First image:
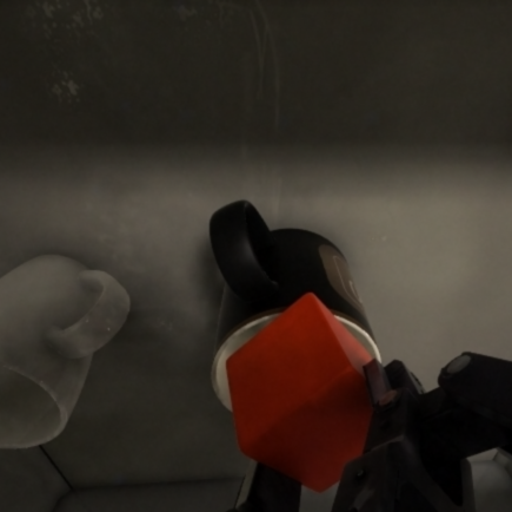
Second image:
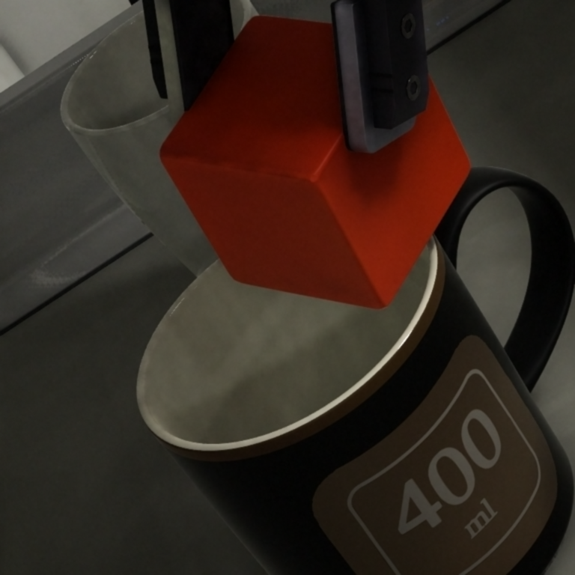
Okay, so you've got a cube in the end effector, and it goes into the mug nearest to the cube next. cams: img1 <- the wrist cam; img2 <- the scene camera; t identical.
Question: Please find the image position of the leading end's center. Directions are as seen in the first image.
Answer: (300, 355)
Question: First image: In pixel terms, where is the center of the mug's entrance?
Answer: (297, 378)
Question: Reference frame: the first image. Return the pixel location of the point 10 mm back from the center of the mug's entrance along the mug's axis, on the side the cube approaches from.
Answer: (299, 392)
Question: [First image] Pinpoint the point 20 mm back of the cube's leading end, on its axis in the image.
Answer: (312, 385)
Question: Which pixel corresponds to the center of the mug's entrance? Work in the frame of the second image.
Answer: (282, 319)
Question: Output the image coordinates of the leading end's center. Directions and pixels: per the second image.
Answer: (353, 225)
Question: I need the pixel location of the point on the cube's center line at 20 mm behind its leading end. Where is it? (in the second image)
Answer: (325, 173)
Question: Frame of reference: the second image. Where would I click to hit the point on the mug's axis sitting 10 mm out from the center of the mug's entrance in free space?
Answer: (264, 293)
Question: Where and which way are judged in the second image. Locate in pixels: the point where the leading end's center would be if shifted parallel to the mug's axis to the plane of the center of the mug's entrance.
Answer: (375, 260)
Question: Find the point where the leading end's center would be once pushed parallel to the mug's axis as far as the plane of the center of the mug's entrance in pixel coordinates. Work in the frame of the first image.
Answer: (298, 337)
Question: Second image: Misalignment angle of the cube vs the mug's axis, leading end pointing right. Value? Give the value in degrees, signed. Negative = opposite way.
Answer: -3
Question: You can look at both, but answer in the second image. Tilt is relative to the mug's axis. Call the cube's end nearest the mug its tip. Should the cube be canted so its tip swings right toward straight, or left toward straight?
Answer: Right
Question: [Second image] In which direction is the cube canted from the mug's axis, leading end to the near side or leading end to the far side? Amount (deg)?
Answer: 11° to the far side
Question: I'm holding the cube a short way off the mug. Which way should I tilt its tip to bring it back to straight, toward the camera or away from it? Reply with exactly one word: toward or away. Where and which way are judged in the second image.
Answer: toward
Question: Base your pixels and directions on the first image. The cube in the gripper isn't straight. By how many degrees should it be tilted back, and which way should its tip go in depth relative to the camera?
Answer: 3°, tip toward the camera
